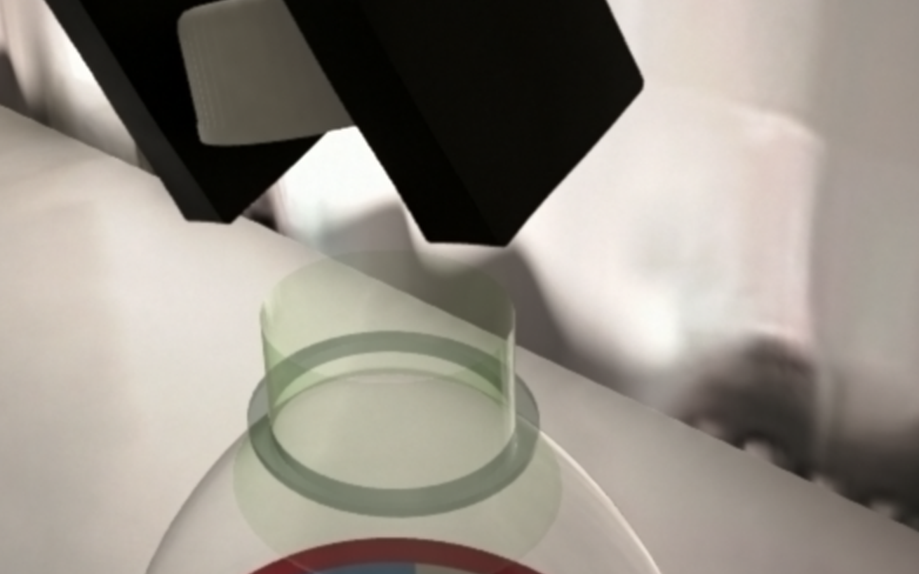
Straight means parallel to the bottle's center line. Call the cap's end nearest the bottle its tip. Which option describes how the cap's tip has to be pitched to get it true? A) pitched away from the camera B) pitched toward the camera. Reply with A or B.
A
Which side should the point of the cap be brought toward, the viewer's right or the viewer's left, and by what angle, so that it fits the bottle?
The viewer's left, 9°
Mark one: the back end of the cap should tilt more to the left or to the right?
right
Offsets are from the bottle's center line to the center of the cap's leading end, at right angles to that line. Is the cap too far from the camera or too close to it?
Too close to the camera, by 1 mm.
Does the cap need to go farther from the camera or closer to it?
Farther from the camera, by 1 mm.
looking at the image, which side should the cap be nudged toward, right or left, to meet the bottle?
right
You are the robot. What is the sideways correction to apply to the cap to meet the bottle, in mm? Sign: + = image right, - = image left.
+2 mm
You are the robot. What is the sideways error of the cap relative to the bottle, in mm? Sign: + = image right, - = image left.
-2 mm
